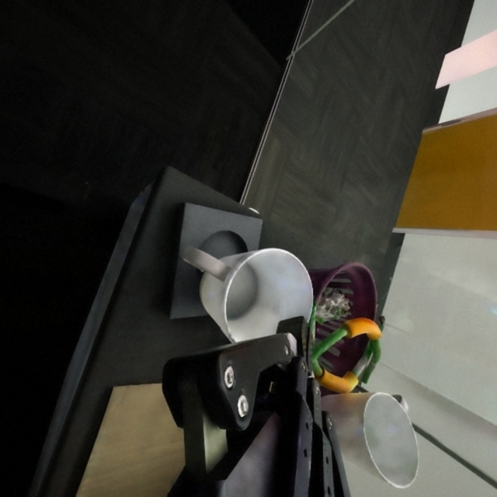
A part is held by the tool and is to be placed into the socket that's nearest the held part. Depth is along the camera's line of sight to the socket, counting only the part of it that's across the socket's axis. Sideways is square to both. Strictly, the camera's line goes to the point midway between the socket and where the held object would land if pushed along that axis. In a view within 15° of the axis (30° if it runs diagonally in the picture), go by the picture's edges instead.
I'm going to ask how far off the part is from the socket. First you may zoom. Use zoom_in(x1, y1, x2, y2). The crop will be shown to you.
zoom_in(150, 170, 330, 350)
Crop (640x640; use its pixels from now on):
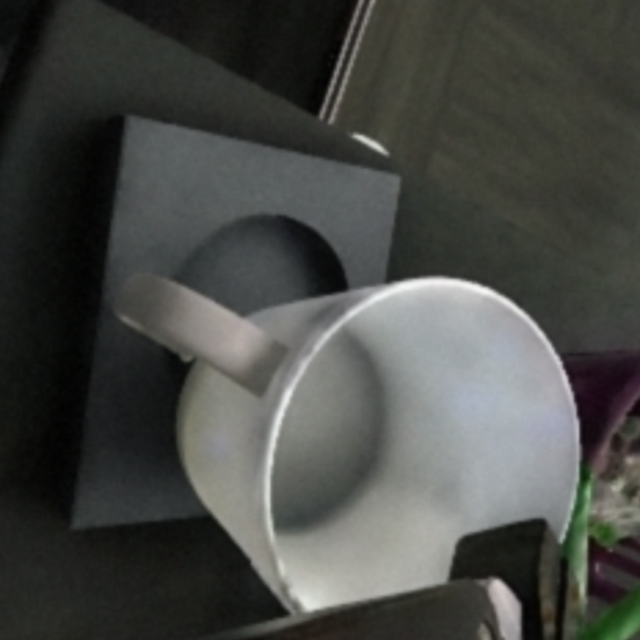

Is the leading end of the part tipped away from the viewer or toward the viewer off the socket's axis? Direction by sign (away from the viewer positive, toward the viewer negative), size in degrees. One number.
+11

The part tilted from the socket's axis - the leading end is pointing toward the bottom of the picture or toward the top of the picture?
down
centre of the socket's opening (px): (262, 318)
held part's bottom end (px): (282, 416)
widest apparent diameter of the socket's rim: 211 px
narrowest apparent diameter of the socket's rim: 181 px
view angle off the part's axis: 23°
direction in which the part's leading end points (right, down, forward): [-0.46, 0.05, 0.89]
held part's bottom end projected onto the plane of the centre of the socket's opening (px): (249, 395)
